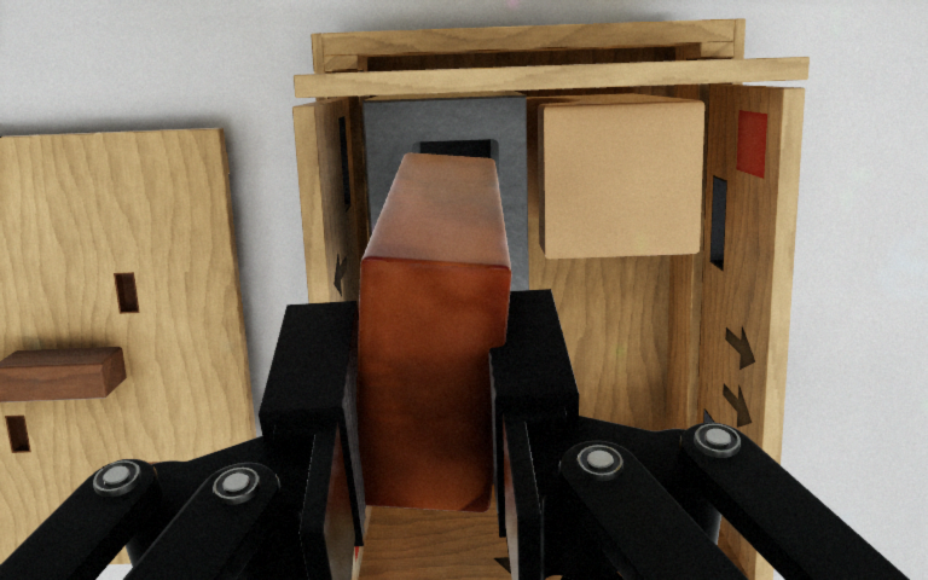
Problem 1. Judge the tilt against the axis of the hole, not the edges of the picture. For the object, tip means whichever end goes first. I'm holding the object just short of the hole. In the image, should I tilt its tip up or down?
Down
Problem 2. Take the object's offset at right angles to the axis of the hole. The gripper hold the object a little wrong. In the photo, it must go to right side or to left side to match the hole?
Right side
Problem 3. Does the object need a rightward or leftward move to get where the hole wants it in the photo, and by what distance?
Rightward, 2.4 mm
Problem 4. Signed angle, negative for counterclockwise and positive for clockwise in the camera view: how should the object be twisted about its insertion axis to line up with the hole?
-6°
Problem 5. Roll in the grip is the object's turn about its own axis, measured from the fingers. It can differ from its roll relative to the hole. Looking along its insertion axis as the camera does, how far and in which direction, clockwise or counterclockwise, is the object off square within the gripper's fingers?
It's 7° clockwise off square in the fingers.
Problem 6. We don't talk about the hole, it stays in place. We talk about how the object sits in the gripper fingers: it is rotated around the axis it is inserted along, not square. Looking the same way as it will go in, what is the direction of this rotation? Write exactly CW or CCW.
CW
